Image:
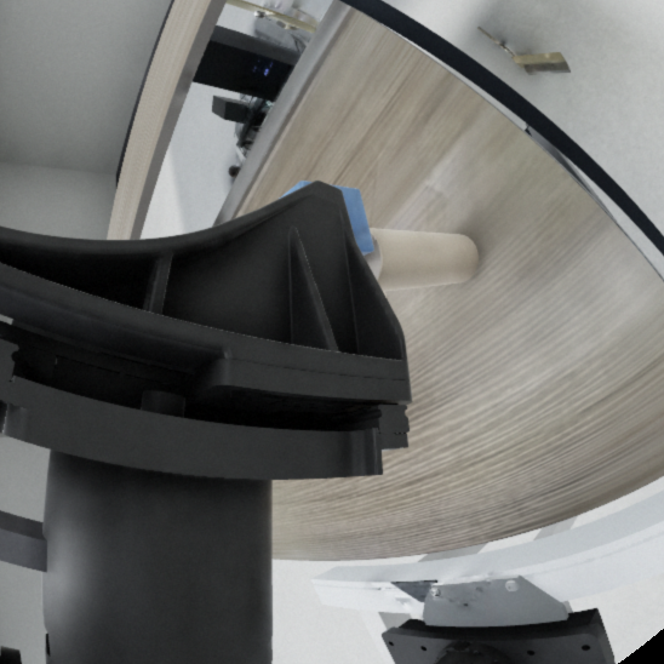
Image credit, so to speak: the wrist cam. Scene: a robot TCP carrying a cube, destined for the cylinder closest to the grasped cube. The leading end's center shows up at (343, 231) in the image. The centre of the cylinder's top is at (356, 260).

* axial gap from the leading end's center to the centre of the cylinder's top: 11.4 mm
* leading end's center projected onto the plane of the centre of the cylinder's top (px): (363, 232)
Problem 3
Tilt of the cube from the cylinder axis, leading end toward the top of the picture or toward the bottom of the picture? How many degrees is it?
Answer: 0°
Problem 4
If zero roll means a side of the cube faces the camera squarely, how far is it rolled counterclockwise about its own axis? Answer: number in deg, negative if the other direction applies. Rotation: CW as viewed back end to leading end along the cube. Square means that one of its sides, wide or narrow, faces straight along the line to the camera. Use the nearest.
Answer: 23
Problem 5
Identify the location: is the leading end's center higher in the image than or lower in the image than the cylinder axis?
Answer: higher
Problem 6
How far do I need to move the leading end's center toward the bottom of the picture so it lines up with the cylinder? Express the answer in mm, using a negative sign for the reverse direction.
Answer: 12.4
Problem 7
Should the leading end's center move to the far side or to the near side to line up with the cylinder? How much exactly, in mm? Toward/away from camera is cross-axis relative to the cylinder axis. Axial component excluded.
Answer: 3.4 mm to the far side
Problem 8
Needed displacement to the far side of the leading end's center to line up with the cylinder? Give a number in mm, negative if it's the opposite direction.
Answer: 3.4
